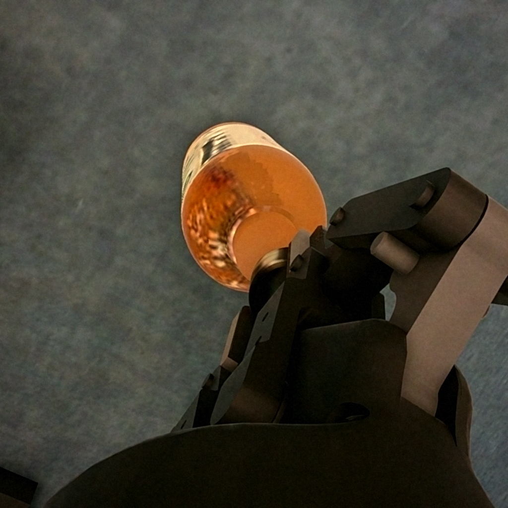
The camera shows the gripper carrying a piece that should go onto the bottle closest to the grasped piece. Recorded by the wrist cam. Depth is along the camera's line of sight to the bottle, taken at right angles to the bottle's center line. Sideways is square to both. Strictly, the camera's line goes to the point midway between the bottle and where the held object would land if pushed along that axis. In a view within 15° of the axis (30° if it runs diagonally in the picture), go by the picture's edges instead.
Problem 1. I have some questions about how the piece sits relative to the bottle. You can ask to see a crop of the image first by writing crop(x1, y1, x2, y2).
crop(200, 220, 380, 400)
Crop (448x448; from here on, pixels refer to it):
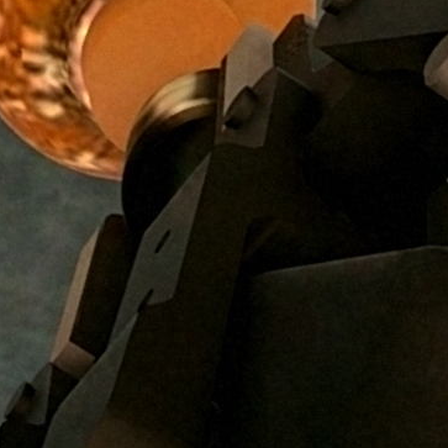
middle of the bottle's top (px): (174, 84)
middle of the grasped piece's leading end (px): (225, 160)
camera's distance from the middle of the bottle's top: 20.0 cm
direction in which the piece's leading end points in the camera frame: [0.04, -0.34, 0.94]
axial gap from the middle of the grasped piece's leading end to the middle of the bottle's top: 2.4 mm
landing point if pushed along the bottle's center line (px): (223, 154)
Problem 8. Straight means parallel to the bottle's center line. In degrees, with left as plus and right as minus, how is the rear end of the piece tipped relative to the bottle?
+8°
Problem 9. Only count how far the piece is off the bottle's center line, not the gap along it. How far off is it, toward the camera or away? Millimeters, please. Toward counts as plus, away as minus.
-13.5 mm
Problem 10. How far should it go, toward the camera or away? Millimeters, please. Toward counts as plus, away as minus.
+13.5 mm
